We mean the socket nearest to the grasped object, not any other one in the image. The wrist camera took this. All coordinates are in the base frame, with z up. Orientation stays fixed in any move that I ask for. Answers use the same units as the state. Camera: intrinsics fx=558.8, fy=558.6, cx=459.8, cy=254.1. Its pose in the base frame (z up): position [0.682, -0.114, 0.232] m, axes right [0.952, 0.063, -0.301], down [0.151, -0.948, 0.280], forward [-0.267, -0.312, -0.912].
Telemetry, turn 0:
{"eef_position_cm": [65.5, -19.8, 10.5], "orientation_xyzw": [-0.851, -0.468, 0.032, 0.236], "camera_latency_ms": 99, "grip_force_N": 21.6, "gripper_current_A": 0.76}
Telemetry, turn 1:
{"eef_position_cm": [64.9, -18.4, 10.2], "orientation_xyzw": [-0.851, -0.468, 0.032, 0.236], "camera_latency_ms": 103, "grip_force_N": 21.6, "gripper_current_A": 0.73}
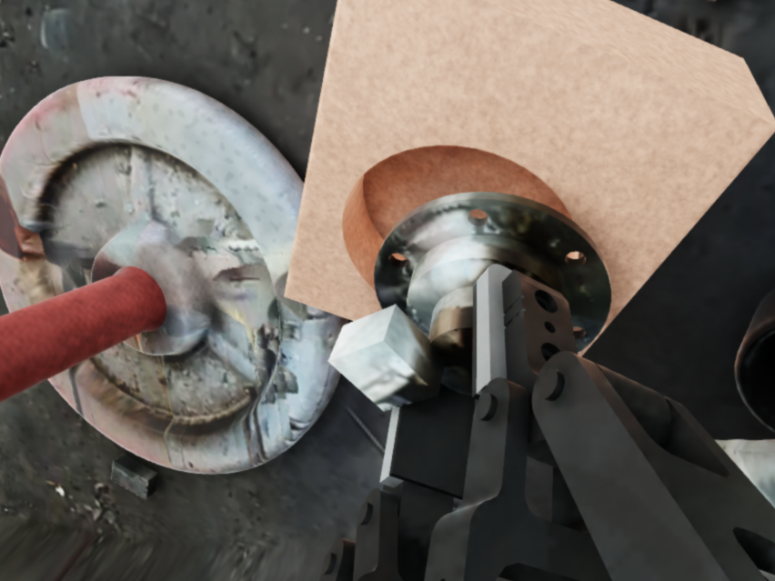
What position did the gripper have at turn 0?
[65.5, -19.8, 10.5]
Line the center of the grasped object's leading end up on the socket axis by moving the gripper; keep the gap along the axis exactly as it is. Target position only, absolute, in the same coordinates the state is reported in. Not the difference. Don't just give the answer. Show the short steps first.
Now at [64.9, -18.4, 10.2]
Move by [-1.1, 0.4, 0.4]
x: 64.9 - 1.1 = 63.8
y: -18.4 + 0.4 = -18.0
z: 10.2 + 0.4 = 10.6
So: [63.8, -18.0, 10.6]
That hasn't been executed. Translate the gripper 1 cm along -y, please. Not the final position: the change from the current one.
[0.0, -1.0, 0.0]
